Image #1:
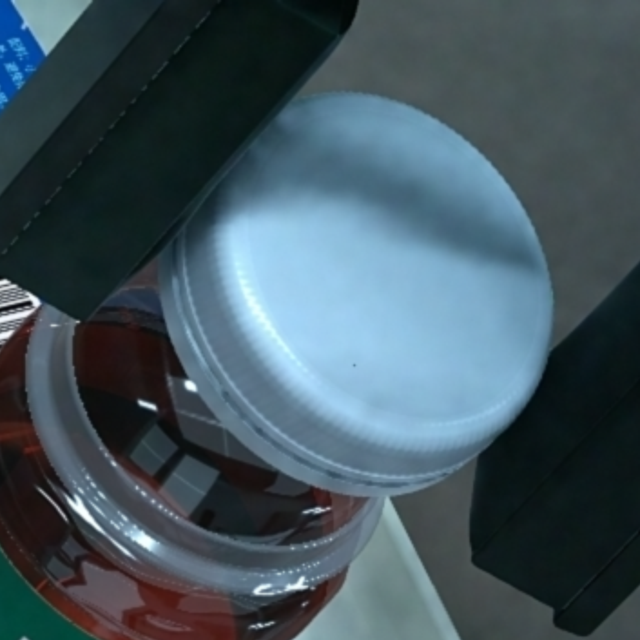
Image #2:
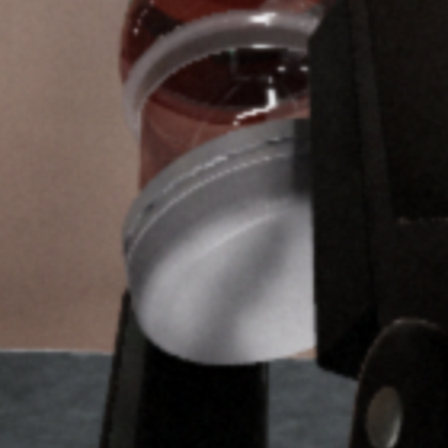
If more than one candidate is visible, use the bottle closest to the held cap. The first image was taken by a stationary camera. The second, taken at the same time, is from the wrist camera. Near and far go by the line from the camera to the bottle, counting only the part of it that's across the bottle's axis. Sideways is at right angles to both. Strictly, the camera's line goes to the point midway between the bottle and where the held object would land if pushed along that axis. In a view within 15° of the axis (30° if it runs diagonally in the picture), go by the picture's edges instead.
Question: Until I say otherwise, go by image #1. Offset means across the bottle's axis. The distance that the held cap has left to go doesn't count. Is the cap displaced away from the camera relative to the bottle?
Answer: Yes

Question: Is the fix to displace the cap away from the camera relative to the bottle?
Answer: No
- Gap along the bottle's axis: 7.1 mm
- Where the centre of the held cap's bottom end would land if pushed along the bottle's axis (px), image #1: x=301, y=348
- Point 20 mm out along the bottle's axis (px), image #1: x=365, y=234
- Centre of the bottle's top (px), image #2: x=258, y=181
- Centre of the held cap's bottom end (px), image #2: x=264, y=211
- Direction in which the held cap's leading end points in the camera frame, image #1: [-0.48, 0.38, 0.79]
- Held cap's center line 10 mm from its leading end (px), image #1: x=384, y=271
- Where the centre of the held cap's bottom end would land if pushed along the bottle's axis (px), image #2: x=261, y=167
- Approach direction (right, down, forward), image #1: [-0.45, 0.53, 0.72]

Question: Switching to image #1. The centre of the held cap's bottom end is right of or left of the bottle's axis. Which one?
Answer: Right

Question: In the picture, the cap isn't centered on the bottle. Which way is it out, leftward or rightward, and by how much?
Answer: Rightward, 2.6 mm
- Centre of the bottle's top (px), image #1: x=272, y=344
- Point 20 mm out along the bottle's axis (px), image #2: x=268, y=314
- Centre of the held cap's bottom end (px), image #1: x=334, y=311

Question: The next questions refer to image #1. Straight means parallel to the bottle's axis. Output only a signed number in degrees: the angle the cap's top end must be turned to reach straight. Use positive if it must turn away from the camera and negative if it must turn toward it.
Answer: 7

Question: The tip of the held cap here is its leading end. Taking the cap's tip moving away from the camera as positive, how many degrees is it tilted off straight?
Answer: 7°

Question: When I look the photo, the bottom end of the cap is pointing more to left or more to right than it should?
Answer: left

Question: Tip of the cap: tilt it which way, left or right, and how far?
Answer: 7° to the right

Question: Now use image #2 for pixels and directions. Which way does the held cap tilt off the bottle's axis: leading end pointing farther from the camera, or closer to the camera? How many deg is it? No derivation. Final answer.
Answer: Closer, 1°
